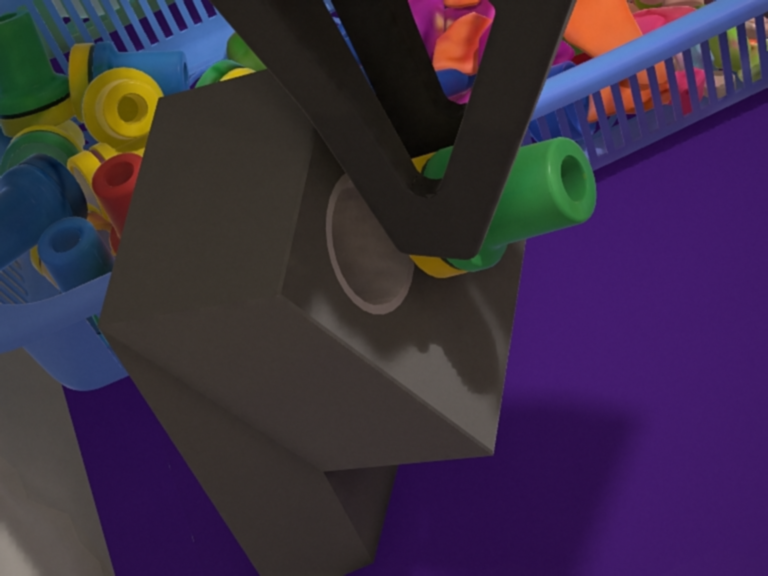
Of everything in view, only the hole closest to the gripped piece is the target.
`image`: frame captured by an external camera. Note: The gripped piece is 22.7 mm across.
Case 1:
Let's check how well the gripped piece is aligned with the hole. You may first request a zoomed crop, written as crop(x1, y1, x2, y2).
crop(320, 30, 750, 460)
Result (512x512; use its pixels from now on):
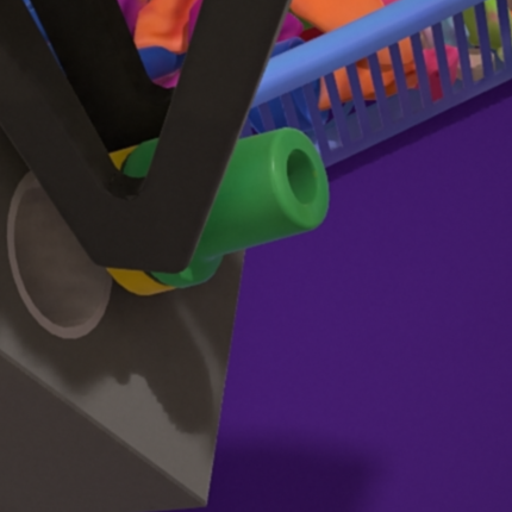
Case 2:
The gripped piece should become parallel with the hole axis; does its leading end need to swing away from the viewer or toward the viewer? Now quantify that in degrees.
toward, 1.2 degrees
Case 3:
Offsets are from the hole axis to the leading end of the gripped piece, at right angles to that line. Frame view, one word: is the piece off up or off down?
up
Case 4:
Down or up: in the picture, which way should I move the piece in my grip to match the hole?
down
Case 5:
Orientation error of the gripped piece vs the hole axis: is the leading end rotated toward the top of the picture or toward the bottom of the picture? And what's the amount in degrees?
down, 3.6 degrees
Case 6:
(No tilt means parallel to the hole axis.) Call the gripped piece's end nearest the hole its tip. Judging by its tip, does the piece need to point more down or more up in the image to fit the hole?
up
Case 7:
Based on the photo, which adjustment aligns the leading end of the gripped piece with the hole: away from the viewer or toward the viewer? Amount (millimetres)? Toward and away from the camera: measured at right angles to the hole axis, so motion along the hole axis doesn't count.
toward, 9.7 mm
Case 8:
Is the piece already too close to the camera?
No
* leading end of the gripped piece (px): (130, 223)
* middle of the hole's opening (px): (61, 251)
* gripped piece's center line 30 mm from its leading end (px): (295, 179)
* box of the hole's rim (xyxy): [14, 175, 106, 327]
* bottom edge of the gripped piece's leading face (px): (147, 295)
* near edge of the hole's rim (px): (16, 259)
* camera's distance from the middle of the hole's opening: 31.9 cm
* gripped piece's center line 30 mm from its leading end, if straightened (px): (300, 191)
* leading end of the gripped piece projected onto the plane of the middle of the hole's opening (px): (94, 230)
